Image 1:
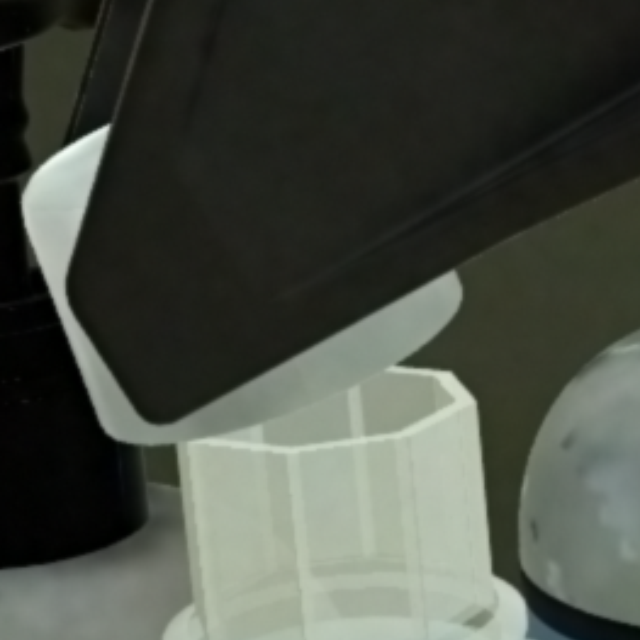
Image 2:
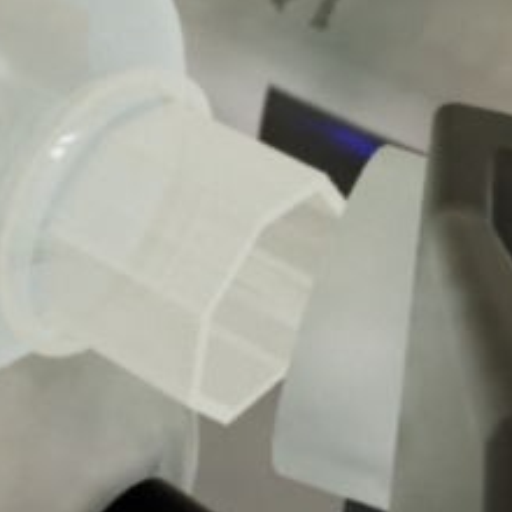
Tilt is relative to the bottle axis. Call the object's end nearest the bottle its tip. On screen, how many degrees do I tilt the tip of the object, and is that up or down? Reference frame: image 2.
9°, up

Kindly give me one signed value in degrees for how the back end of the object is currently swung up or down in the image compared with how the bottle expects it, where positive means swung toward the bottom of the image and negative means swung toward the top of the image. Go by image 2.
-9°

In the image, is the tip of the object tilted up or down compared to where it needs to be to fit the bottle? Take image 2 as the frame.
down

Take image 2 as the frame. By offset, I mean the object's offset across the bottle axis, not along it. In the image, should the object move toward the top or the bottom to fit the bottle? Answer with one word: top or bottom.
bottom

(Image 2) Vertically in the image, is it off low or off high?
High

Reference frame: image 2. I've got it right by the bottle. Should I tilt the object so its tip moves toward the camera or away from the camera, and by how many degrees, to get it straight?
Tip away from the camera, 12°

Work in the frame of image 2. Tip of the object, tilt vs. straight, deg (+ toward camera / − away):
12°

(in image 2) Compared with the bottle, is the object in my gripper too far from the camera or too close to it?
It's too far from the camera.

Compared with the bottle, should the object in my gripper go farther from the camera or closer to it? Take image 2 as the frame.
It should go closer to the camera.
